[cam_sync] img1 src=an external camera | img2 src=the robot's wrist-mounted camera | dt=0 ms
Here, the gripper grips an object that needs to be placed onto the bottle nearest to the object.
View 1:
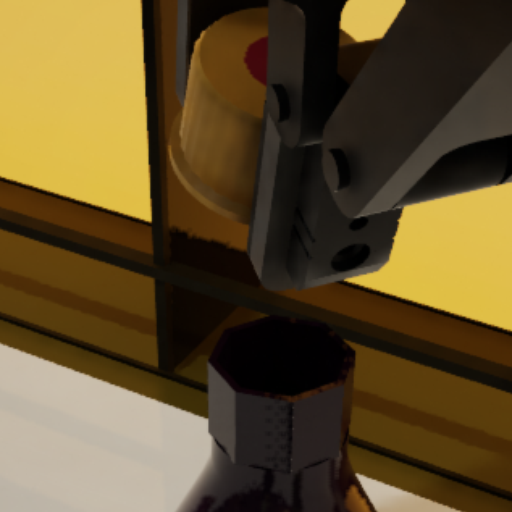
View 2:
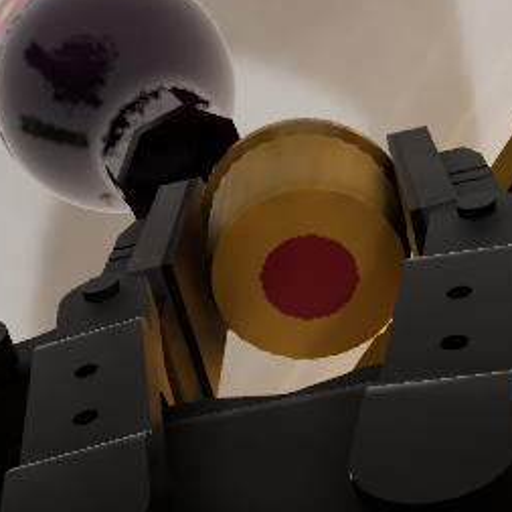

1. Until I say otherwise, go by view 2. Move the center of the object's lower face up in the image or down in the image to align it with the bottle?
Down
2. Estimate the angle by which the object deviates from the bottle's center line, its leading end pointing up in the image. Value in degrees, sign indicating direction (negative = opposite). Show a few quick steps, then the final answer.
Leading end at (304, 214)
10 mm back along its center line: (306, 244)
If it were straight, that would be at (326, 235)
The difference has a component of 7.5 px down in the image
At about 6.18 px/mm, that's 7.5 / 6.18 = 1.2 mm
Its rear end leans asin(1.2 / 10) = 7° that way, so its leading end points up in the image
Answer: 7
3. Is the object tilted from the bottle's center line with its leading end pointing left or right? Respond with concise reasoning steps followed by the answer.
Leading end at (304, 214)
10 mm back along its center line: (306, 244)
If it were straight, that would be at (326, 235)
The difference has a component of 18.9 px left
At about 6.24 px/mm, that's 18.9 / 6.24 = 3.0 mm
Its rear end leans asin(3.0 / 10) = 17° that way, so its leading end points right
Answer: Right
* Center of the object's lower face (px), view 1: (267, 156)
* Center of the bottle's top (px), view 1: (282, 355)
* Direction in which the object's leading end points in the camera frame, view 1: [-0.21, 0.62, 0.76]
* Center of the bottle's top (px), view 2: (185, 173)
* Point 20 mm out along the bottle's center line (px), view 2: (213, 206)
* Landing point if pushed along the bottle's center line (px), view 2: (244, 157)
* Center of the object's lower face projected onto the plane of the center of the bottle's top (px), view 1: (264, 319)
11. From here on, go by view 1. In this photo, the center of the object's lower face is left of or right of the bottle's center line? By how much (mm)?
Left, 3.4 mm
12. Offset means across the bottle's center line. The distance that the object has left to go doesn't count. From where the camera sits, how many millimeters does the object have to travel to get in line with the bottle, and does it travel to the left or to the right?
3.4 mm, to the right
